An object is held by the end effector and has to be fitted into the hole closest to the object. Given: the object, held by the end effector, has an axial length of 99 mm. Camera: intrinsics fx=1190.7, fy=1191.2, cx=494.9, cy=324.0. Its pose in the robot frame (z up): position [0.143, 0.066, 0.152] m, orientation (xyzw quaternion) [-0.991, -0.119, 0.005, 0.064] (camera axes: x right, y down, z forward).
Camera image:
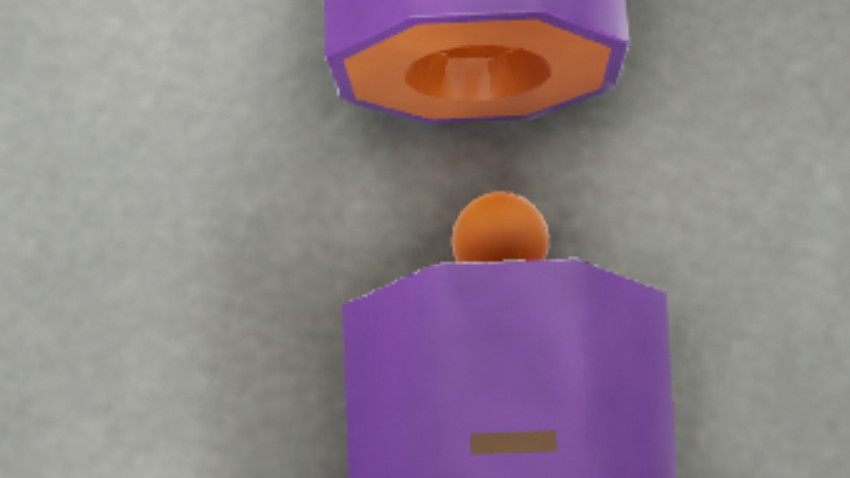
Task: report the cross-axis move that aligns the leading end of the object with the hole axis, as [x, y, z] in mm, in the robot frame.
[-1.6, -0.5, -0.8]
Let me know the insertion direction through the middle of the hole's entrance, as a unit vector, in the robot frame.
[-0.28, 0.96, -0.02]
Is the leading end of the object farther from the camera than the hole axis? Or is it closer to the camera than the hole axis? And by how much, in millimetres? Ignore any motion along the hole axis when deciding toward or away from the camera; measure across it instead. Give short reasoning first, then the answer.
Leading end at x=498, y=197, hole at x=478, y=73
Gap along the axis ≈ 15.2 mm
Pushed straight in, it lands at x=492, y=70
Its miss has a component of 2.3 px closer to the camera
Scale that way ≈ 3.07 px/mm
Offset = 2.3 / 3.07 = 0.7 mm
Final answer: 0.7 mm closer
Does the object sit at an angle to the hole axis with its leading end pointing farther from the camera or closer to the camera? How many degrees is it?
11° farther
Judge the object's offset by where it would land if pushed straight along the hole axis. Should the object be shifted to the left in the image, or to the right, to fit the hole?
It should be shifted to the left.
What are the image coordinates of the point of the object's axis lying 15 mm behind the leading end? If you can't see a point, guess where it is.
x=504, y=320
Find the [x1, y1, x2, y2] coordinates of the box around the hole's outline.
[407, 46, 548, 97]
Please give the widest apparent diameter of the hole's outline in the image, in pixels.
141
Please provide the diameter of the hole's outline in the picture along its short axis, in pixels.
50
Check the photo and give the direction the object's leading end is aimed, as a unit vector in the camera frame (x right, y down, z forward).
[-0.04, -0.94, 0.34]
